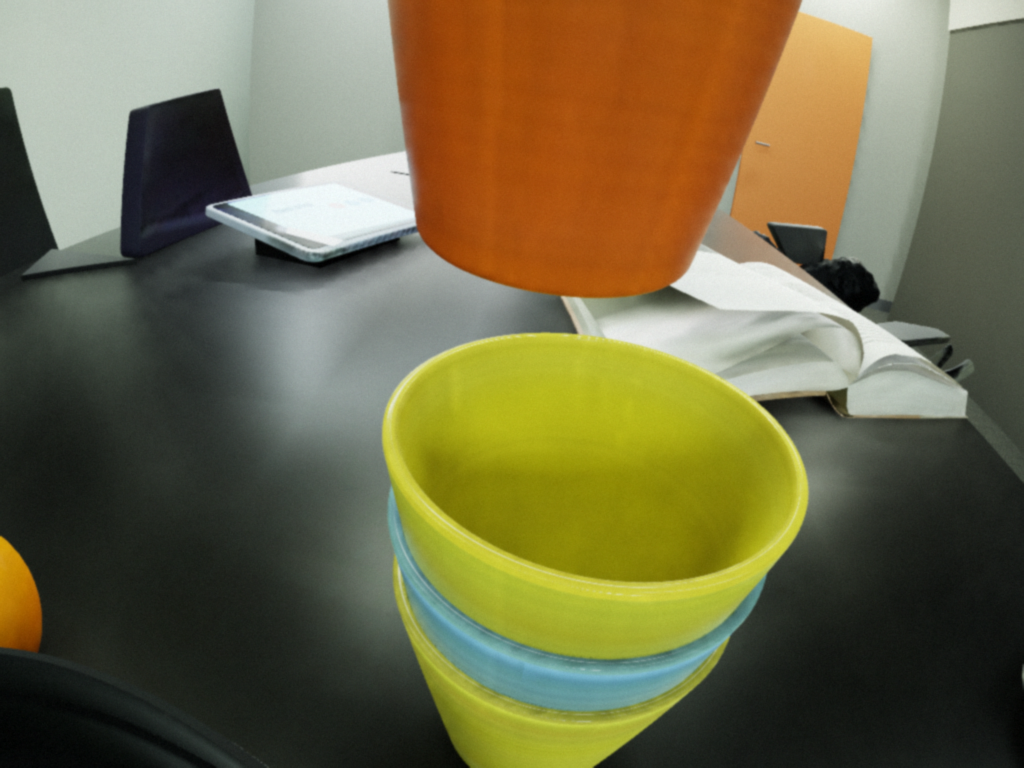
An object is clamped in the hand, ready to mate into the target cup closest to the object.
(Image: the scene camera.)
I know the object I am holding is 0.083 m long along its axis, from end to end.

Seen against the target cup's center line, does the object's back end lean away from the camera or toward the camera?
toward
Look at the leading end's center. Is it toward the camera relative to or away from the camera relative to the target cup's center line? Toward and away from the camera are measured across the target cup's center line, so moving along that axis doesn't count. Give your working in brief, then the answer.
Leading end at (555, 232), target cup at (605, 422)
Gap along the axis ≈ 27.5 mm
Pushed straight in, it lands at (539, 355)
Its miss has a component of 55.1 px away from the camera
Scale that way ≈ 2.37 px/mm
Offset = 55.1 / 2.37 = 23.2 mm
Answer: away
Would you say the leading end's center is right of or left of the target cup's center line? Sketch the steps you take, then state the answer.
Leading end at (555, 232), target cup at (605, 422)
Gap along the axis ≈ 27.5 mm
Pushed straight in, it lands at (539, 355)
Its miss has a component of 74.8 px left
Scale that way ≈ 5.02 px/mm
Offset = 74.8 / 5.02 = 14.9 mm
Answer: left
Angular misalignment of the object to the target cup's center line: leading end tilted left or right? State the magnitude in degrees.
left, 2°
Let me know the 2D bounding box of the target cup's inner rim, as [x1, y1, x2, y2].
[396, 338, 797, 580]
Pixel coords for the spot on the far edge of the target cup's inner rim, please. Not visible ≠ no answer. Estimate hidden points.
(607, 342)
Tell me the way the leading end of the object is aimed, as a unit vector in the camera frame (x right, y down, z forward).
[-0.09, 0.77, 0.64]
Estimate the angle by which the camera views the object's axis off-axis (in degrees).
68°
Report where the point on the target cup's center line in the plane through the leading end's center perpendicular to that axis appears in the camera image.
(634, 275)
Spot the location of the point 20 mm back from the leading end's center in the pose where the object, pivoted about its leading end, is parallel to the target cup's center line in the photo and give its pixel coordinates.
(567, 134)
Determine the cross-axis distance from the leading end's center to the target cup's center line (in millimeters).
27.7 mm
